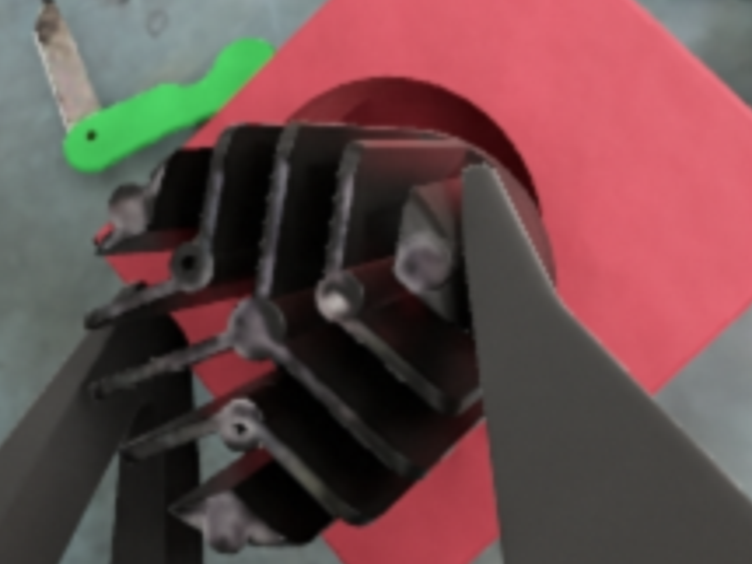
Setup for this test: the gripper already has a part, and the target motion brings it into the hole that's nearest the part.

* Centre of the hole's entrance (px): (388, 230)
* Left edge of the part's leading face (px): (272, 269)

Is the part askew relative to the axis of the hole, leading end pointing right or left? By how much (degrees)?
Right, 0.7°
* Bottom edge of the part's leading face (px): (409, 430)

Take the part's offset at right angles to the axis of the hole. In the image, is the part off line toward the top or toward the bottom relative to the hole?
Toward the bottom

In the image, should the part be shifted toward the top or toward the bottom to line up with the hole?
Toward the top
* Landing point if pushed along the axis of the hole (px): (410, 274)

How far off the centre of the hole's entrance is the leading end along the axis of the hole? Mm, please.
Unclear when looking along the axis: about 0 to 18 mm. A side view would help.

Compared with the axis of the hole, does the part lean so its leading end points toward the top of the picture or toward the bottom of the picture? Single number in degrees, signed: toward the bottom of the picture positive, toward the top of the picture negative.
3.3
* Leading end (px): (408, 275)
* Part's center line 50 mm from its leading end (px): (324, 305)
